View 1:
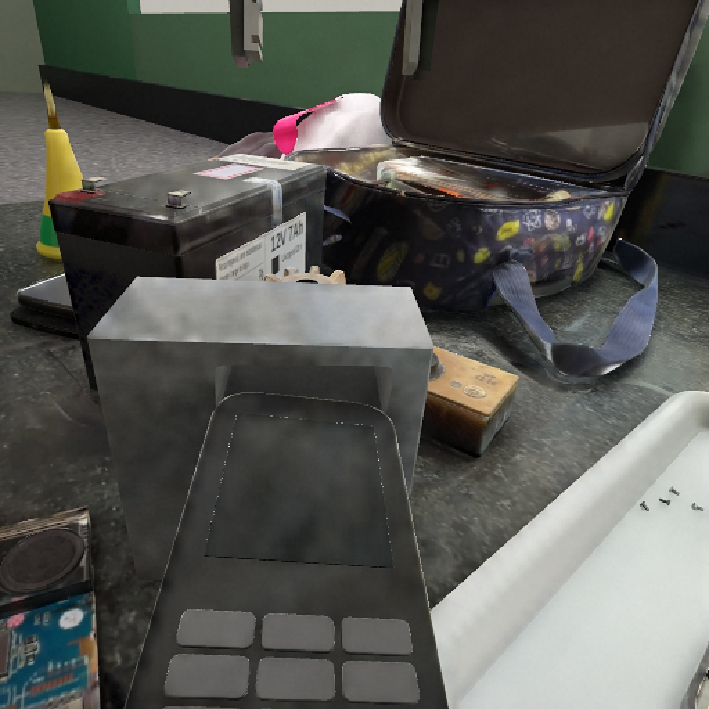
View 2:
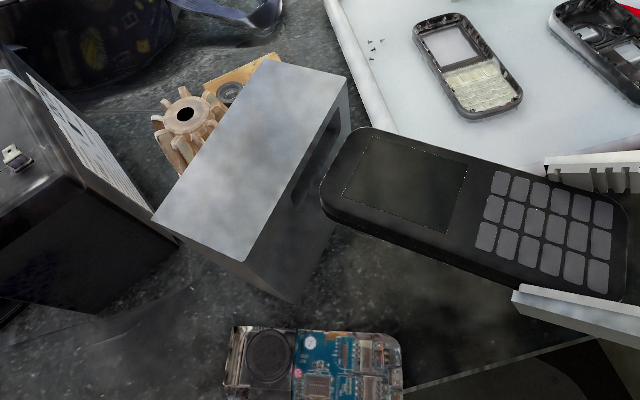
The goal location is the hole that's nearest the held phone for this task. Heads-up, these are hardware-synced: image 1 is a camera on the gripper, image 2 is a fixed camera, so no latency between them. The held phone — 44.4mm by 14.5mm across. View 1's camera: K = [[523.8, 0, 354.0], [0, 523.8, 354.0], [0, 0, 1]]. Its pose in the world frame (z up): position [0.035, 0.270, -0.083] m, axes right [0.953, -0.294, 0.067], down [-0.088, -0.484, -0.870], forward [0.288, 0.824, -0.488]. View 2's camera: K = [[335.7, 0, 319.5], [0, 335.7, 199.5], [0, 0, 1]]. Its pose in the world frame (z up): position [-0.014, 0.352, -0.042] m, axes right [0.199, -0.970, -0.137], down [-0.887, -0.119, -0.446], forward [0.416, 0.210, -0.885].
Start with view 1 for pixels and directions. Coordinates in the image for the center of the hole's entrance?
(303, 390)
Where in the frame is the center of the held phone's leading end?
(304, 416)
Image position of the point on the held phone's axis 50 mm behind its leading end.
(296, 585)
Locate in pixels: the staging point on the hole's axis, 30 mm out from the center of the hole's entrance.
(300, 466)
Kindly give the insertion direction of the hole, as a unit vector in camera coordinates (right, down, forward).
[-0.06, -0.49, 0.87]
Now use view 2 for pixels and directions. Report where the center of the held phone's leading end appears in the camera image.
(334, 166)
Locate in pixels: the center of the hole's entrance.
(318, 158)
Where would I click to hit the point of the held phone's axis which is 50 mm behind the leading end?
(453, 205)
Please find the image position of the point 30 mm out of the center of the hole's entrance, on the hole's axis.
(385, 180)
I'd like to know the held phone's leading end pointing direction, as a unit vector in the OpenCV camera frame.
[-0.89, -0.33, 0.30]
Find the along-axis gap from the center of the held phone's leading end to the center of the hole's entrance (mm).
7.3 mm
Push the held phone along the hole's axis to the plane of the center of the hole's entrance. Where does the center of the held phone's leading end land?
(319, 161)
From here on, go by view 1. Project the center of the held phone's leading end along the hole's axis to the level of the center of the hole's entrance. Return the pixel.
(305, 400)
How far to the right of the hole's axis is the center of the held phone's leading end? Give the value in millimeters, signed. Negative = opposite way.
+0.4
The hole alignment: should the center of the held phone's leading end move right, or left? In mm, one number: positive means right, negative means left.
-0.4
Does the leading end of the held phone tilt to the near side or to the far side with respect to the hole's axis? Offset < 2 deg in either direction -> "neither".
neither
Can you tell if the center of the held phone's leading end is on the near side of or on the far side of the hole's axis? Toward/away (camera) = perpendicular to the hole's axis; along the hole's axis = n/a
Far side
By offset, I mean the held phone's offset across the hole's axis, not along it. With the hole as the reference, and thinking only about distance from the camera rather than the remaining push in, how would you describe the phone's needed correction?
Closer to the camera
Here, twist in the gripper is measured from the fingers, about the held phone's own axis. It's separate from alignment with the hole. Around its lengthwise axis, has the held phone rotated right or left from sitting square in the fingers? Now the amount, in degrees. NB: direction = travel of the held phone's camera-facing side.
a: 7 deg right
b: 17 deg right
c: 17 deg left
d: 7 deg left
a
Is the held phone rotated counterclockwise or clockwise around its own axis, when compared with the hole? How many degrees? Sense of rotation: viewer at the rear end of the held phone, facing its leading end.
Clockwise, 7 deg
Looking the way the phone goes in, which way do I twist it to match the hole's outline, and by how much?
Counterclockwise, 7°
